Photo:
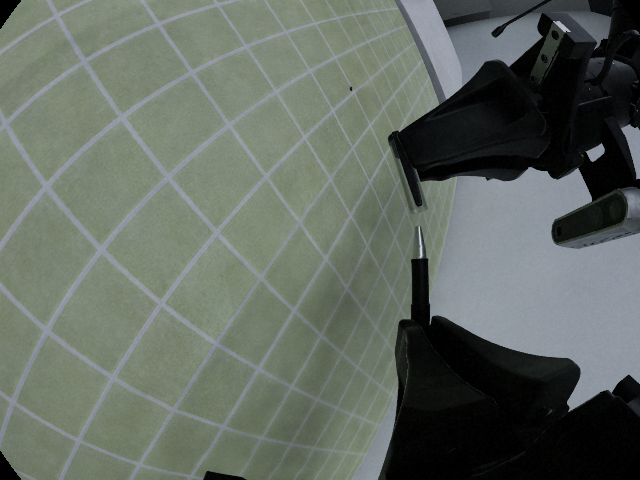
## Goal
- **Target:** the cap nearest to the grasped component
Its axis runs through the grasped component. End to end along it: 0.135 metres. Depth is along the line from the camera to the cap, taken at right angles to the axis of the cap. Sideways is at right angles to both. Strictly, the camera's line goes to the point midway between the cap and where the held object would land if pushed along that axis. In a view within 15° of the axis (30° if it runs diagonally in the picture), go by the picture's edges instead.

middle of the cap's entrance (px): [419, 210]
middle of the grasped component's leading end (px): [417, 226]
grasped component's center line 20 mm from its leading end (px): [419, 268]
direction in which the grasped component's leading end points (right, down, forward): [-0.02, -0.99, 0.10]
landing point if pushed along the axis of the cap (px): [413, 211]
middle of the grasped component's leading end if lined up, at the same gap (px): [423, 225]

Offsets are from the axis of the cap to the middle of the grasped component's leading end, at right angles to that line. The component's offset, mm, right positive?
-3 mm

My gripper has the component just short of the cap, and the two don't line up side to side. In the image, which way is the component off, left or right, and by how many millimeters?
Left, 3 mm

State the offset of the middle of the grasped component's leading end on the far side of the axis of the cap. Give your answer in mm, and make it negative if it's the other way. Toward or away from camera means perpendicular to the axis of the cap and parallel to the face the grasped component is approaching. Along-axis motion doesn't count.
-2

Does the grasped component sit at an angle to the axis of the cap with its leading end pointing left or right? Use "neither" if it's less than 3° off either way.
right

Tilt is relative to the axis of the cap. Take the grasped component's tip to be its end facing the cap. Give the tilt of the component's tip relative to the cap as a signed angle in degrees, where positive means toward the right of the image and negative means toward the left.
+11°
